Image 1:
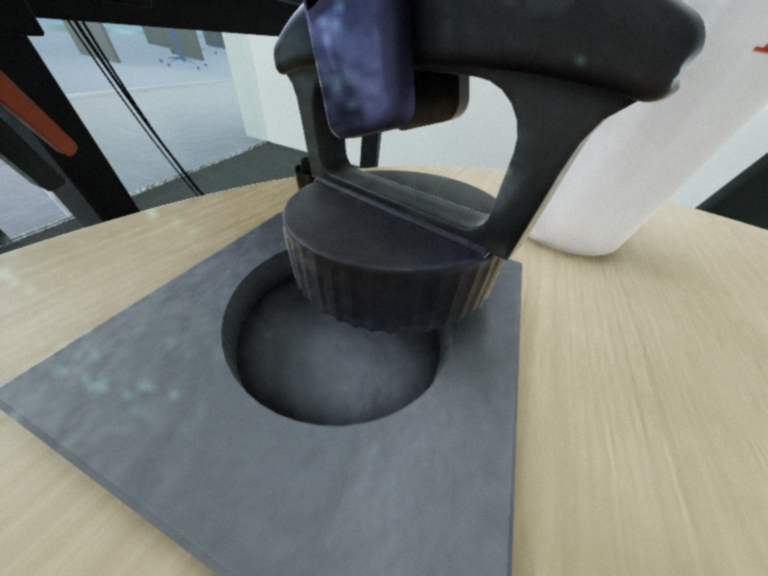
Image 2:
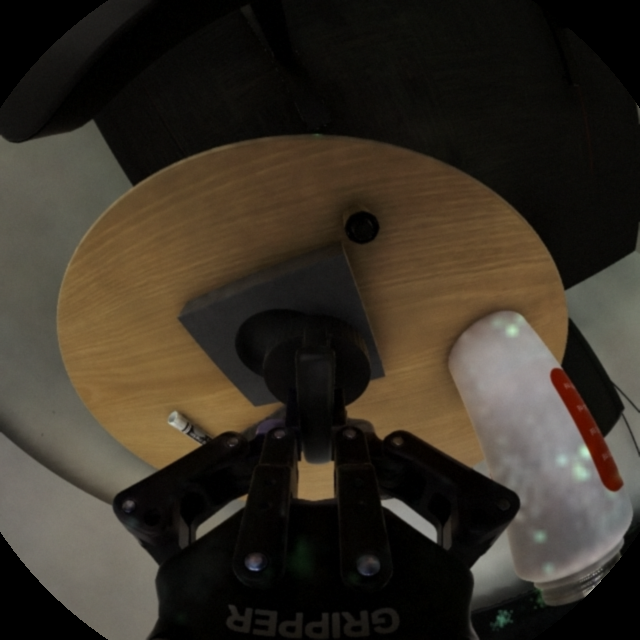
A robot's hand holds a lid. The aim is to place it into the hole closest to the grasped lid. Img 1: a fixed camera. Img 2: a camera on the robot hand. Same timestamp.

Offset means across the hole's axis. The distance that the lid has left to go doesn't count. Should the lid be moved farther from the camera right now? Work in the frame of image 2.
Yes

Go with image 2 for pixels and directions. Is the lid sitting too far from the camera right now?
No

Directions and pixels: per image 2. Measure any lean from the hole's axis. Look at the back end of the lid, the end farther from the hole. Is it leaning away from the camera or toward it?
Toward it

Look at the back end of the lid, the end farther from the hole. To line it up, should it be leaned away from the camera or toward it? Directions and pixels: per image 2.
Away

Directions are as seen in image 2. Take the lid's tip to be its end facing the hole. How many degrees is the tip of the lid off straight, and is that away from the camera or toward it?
7.6°, away from the camera

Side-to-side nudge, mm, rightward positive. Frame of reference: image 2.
-22.4 mm

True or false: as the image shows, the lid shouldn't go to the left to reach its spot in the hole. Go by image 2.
False

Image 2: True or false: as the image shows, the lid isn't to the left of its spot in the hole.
True
